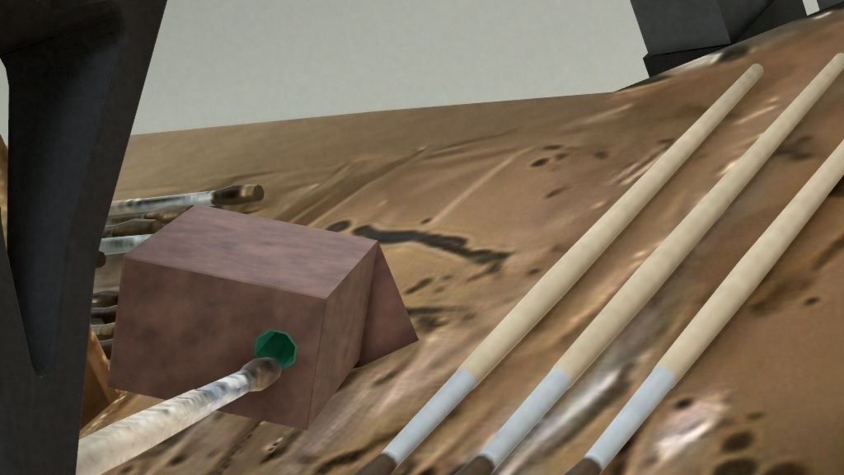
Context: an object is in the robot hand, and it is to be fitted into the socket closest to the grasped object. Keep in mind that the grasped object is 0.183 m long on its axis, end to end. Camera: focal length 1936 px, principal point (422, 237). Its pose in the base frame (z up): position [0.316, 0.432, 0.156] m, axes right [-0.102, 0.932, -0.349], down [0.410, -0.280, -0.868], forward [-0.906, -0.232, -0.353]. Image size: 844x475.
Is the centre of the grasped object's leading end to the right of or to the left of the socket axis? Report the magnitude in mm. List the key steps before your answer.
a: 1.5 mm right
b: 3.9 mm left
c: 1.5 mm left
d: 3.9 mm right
Leading end at (269, 368), socket at (275, 350)
Gap along the axis ≈ 9.9 mm
Pushed straight in, it lands at (283, 353)
Its miss has a component of 8.0 px to the right
Scale that way ≈ 5.43 px/mm
Offset = 8.0 / 5.43 = 1.5 mm
Answer: a

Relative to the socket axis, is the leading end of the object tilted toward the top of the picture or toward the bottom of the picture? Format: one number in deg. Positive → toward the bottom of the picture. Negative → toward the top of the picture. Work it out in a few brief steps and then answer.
Leading end at (269, 368)
50 mm back along its center line: (185, 410)
If it were straight, that would be at (186, 463)
The difference has a component of 51.9 px toward the top of the picture
At about 6.39 px/mm, that's 51.9 / 6.39 = 8.1 mm
Its rear end leans asin(8.1 / 50) = 9° that way, so its leading end points toward the bottom of the picture
Answer: +9

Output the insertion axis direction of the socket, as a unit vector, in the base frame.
[-0.98, 0.00, -0.21]

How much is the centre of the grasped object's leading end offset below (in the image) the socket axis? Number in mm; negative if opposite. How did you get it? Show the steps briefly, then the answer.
Leading end at (269, 368), socket at (275, 350)
Gap along the axis ≈ 9.9 mm
Pushed straight in, it lands at (283, 353)
Its miss has a component of 2.8 px toward the bottom of the picture
Scale that way ≈ 5.37 px/mm
Offset = 2.8 / 5.37 = 0.5 mm
Answer: +0.5

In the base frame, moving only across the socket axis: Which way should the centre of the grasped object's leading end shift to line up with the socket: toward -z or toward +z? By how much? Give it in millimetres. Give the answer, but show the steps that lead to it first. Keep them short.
Move to the right ≈ -1.5 mm, along [0.07, 0.95, -0.32]
Move toward the bottom of the picture ≈ -0.5 mm, along [0.20, -0.32, -0.92]
z: -1.5 × -0.32 + -0.5 × -0.92 = 0.9 mm
Answer: +z, 0.9 mm

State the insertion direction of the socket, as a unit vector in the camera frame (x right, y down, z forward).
[0.17, -0.22, 0.96]

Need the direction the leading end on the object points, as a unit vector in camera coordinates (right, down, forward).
[0.17, -0.06, 0.98]

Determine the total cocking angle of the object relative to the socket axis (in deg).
9 degrees
